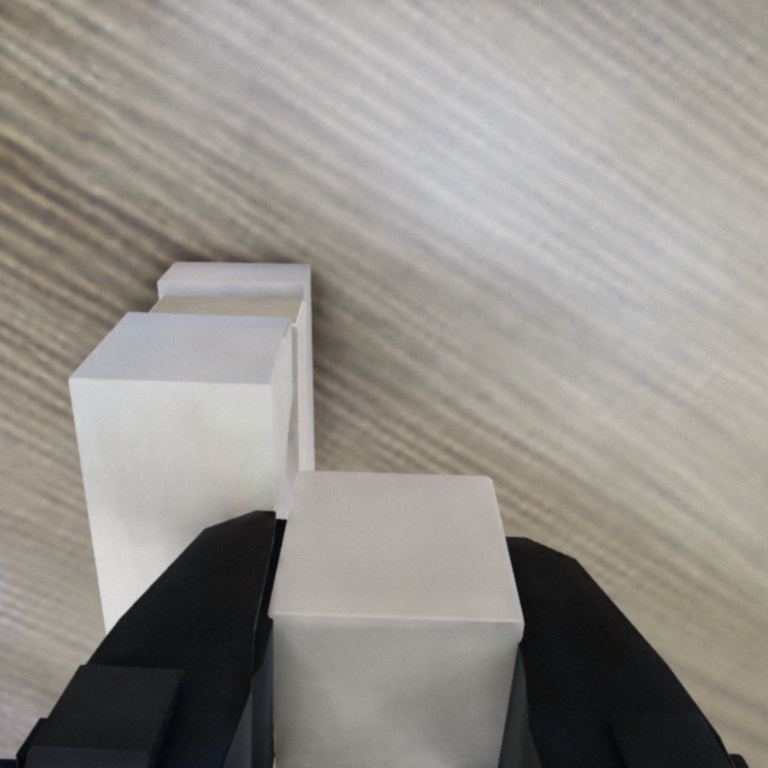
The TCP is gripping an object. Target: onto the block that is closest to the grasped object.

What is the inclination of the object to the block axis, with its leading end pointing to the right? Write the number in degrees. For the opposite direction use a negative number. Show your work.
Leading end at (391, 549)
30 mm back along its center line: (392, 707)
If it were straight, that would be at (394, 705)
The difference has a component of 1.3 px to the left
At about 8.29 px/mm, that's 1.3 / 8.29 = 0.2 mm
Its back end leans asin(0.2 / 30) = 0° that way
=> 0
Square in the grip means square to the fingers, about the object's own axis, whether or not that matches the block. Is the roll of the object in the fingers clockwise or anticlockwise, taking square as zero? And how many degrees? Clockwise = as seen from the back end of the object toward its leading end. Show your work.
Across its leading end, its midline runs from (298, 547) to (483, 552)
Square in the fingers, that would run from (298, 545) to (483, 554)
So it's rolled about 1° anticlockwise
=> 1° anticlockwise
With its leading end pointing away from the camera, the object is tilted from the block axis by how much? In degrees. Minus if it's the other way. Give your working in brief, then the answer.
If it were straight, the object would be seen about 37° from end-on
It's seen about 38° from end-on
Its back end leans 38 - 37 = 1° further from the camera, so its leading end points nearer to the camera
=> -1
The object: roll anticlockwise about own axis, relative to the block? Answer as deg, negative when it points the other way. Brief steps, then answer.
Across its leading end, its midline runs from (298, 547) to (483, 552)
Matched to the block, that would run from (298, 546) to (483, 553)
So it's rolled about 0°
=> 0
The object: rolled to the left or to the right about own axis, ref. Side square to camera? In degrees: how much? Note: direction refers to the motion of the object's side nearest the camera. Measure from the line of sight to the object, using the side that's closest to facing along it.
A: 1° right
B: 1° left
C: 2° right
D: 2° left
C
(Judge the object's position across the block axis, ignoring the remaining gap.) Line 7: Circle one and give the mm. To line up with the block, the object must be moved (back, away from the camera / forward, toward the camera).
Back, away from the camera, 10.5 mm
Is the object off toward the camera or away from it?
toward
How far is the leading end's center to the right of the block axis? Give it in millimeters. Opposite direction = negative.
32.0
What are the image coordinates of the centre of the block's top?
(184, 554)
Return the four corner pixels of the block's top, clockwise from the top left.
(65, 377), (272, 384), (279, 696), (113, 692)
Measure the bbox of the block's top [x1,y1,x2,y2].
[65, 377, 279, 696]
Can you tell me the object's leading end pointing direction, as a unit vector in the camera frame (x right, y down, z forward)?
[0.00, -0.43, 0.90]
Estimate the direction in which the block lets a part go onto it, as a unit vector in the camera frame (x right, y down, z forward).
[0.00, -0.42, 0.91]
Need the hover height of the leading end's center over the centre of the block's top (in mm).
4.1
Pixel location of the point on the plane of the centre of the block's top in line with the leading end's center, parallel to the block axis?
(390, 534)
